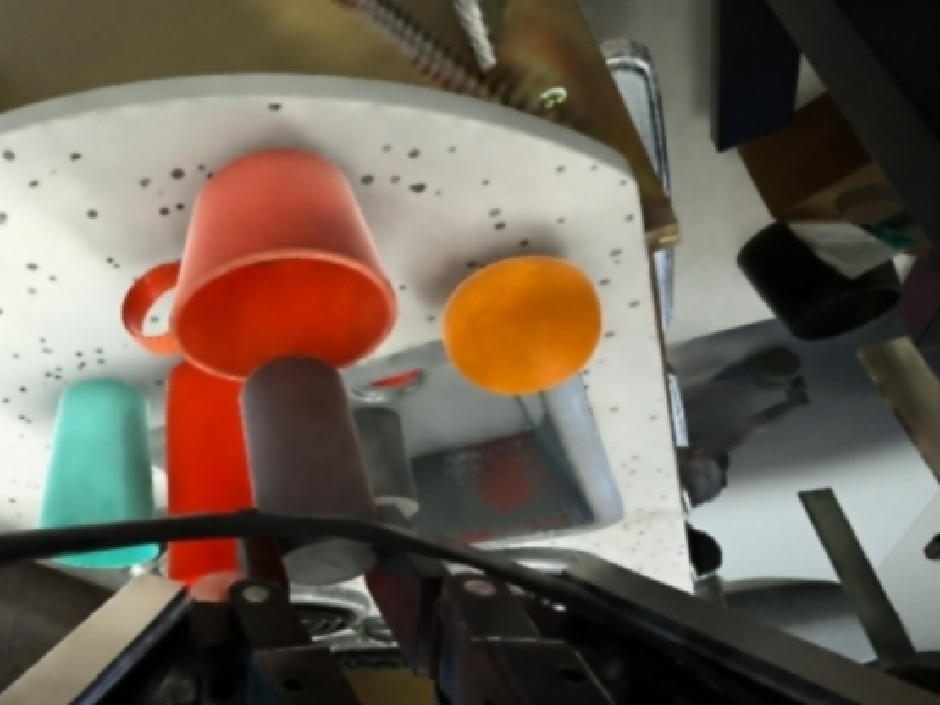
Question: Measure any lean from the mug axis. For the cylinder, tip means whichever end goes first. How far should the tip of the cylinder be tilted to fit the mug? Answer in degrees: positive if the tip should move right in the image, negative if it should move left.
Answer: +5.0°

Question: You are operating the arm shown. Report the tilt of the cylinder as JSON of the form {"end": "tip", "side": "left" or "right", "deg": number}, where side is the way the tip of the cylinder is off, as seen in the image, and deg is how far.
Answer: {"end": "tip", "side": "left", "deg": 5.0}

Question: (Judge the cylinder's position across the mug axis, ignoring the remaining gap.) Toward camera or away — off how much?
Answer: 12.4 mm away from the camera.

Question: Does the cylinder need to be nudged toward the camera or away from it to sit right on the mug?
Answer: Toward it

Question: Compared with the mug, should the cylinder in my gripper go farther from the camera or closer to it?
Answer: It should go closer to the camera.

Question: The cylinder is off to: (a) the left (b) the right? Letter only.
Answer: b

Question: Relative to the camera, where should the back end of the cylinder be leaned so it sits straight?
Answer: Away from the camera

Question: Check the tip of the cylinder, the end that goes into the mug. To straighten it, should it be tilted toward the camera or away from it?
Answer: Toward the camera

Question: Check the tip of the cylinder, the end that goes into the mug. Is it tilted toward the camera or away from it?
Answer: Away from it
